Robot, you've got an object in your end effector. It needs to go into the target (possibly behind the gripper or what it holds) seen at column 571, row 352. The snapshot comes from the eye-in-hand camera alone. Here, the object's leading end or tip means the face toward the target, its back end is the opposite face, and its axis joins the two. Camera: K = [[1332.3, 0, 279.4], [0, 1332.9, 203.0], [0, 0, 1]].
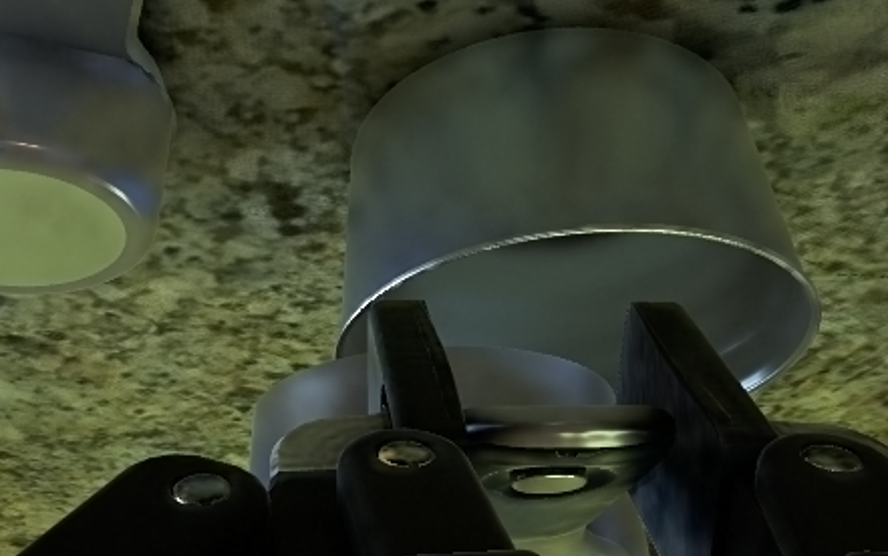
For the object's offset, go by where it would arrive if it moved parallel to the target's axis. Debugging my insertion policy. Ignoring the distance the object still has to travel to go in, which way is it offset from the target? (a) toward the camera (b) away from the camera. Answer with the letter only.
b
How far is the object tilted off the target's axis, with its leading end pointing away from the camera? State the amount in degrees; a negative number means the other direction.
-7
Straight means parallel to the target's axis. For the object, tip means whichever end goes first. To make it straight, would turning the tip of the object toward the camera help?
No
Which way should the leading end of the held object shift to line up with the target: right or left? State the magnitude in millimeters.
26 mm right
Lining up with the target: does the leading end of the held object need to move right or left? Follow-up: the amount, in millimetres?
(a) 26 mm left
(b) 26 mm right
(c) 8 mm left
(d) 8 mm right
b
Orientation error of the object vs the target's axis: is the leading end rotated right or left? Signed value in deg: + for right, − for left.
1
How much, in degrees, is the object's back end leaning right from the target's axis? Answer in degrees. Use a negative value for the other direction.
-1
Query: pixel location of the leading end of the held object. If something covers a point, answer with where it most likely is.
(431, 402)
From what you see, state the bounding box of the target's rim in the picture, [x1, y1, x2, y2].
[342, 234, 812, 441]
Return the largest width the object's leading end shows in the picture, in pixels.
358
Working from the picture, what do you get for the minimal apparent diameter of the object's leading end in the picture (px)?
108
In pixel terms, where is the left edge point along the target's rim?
(343, 373)
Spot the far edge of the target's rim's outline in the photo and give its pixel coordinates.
(572, 440)
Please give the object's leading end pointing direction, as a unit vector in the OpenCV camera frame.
[-0.01, -0.90, 0.44]
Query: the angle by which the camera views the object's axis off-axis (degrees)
73
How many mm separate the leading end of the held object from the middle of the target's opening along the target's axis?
6 mm
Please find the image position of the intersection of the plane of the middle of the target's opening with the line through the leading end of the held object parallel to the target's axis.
(429, 371)
